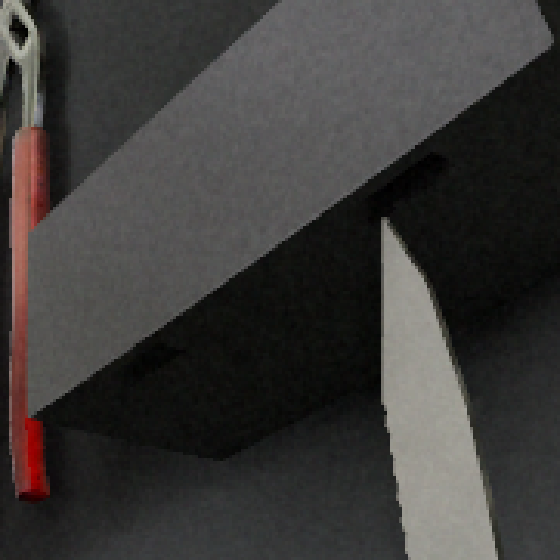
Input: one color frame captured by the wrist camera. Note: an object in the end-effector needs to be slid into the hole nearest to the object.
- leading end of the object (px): x=385, y=217
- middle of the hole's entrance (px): x=400, y=191
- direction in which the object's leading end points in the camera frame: [-0.08, -0.74, 0.67]
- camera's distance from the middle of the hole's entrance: 14.2 cm
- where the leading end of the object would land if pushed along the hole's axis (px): x=376, y=181
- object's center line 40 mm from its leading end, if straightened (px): x=447, y=491
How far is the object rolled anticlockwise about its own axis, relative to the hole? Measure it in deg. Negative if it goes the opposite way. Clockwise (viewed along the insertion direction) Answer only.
15
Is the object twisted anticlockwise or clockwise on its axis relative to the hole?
anticlockwise
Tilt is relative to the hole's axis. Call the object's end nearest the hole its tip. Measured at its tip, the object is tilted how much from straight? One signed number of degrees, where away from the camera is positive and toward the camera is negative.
+4°
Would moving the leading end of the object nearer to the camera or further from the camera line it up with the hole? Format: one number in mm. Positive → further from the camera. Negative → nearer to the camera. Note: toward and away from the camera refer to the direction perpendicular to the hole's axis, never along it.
3.7
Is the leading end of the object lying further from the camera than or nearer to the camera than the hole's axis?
nearer
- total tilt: 4 degrees
